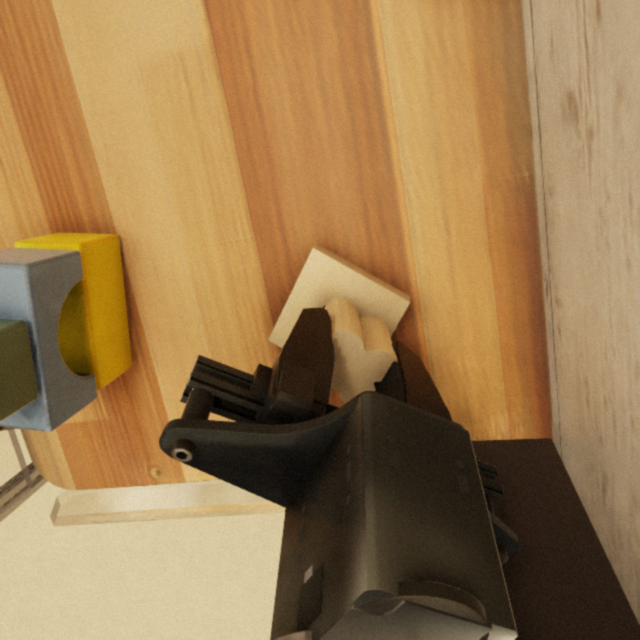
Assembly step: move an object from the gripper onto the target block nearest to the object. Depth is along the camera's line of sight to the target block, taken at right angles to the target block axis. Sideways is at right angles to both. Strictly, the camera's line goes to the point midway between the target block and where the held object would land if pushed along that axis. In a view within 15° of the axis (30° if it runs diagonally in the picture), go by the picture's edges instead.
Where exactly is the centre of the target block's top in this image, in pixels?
(336, 322)
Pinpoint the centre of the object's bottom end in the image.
(346, 334)
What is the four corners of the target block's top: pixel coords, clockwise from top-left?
(312, 247), (413, 300), (359, 393), (265, 343)
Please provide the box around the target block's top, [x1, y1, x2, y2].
[265, 247, 413, 393]
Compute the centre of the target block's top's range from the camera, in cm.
20.9 cm
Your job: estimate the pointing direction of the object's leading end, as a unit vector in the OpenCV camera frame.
[-0.03, -0.44, 0.90]
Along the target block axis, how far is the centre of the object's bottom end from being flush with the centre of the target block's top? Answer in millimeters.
5.3 mm
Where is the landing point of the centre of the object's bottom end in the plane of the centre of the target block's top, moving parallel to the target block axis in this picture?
(347, 330)
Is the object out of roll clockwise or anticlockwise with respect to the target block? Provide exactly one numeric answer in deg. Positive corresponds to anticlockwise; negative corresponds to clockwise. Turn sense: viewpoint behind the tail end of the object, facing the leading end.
-7
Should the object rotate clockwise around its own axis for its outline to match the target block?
no
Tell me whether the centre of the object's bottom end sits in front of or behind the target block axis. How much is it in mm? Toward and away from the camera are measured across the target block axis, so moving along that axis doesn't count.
1.0 mm behind
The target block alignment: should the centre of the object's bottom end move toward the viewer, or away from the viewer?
toward
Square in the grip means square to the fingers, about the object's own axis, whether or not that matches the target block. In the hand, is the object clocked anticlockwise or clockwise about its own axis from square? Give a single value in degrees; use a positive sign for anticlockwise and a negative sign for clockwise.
-7
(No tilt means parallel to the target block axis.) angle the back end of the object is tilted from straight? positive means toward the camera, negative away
-4°
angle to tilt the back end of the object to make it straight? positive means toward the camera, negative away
+4°
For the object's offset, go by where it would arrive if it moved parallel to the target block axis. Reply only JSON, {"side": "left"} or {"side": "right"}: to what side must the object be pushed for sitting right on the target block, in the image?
{"side": "left"}
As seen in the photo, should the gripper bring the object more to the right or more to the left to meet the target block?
It should bring it more to the left.
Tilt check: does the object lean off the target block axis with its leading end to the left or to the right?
left
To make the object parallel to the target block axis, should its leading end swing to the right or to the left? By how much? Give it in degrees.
14 degrees right
